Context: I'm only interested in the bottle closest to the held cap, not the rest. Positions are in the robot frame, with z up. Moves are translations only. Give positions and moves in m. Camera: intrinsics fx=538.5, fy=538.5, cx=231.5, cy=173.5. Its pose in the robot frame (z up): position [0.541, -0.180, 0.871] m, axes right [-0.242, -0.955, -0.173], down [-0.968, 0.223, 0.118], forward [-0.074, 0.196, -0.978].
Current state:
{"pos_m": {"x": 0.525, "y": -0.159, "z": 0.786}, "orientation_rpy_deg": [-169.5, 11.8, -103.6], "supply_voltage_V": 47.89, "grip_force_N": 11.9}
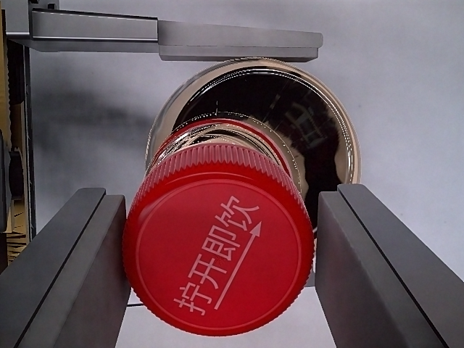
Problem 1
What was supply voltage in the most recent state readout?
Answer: 47.89 V
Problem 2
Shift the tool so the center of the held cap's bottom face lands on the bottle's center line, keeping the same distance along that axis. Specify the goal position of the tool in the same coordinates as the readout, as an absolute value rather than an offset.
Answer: {"x": 0.529, "y": -0.157, "z": 0.786}
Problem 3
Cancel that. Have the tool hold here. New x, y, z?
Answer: {"x": 0.525, "y": -0.159, "z": 0.786}
